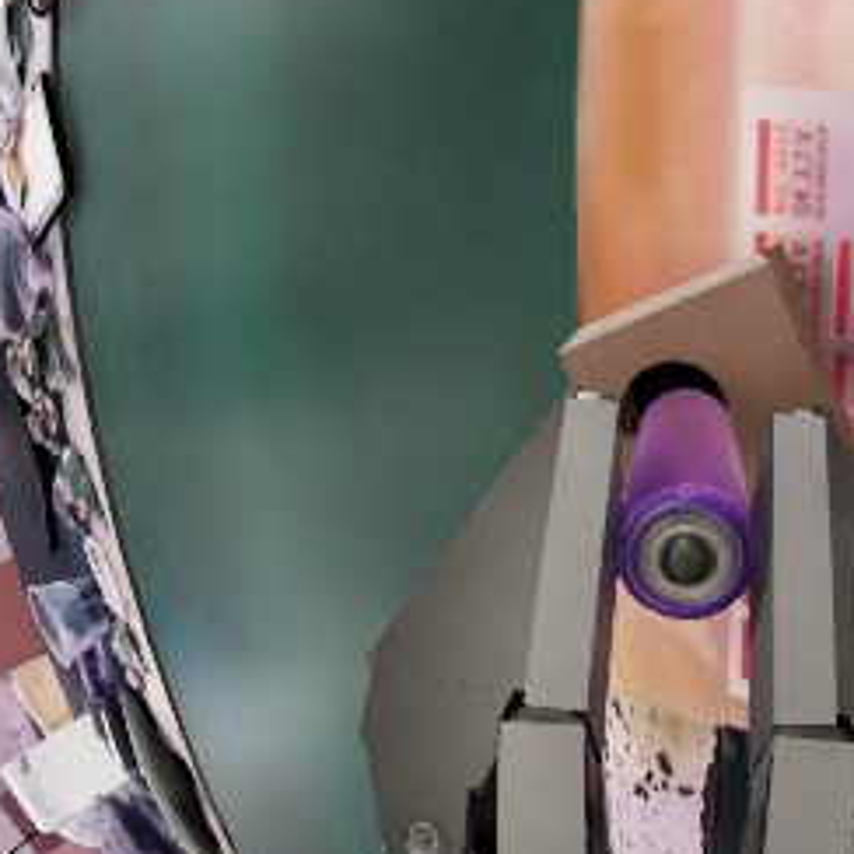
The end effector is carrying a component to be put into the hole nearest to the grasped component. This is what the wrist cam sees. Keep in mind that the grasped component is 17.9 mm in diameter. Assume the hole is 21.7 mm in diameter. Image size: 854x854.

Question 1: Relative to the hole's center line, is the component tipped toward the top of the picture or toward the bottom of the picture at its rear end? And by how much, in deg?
1 deg up

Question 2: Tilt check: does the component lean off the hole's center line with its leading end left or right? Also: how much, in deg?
0 deg

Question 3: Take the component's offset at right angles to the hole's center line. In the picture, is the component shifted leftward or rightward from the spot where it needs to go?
It's shifted rightward.

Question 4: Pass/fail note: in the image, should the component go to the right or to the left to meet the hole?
To the left

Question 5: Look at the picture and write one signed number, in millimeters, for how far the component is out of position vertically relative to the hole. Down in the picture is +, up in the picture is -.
+2.2 mm
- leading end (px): [686, 432]
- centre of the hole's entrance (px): [673, 414]
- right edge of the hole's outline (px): [728, 413]
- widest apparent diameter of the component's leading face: 93 px
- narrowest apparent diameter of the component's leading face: 89 px
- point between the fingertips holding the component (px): [690, 475]

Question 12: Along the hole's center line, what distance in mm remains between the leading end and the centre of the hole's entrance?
Hard to tell from nearly end-on: roughly 0 to 9 mm. A side view would help.
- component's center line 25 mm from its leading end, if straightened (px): [685, 470]
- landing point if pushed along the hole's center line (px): [686, 425]
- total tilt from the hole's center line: 1 deg
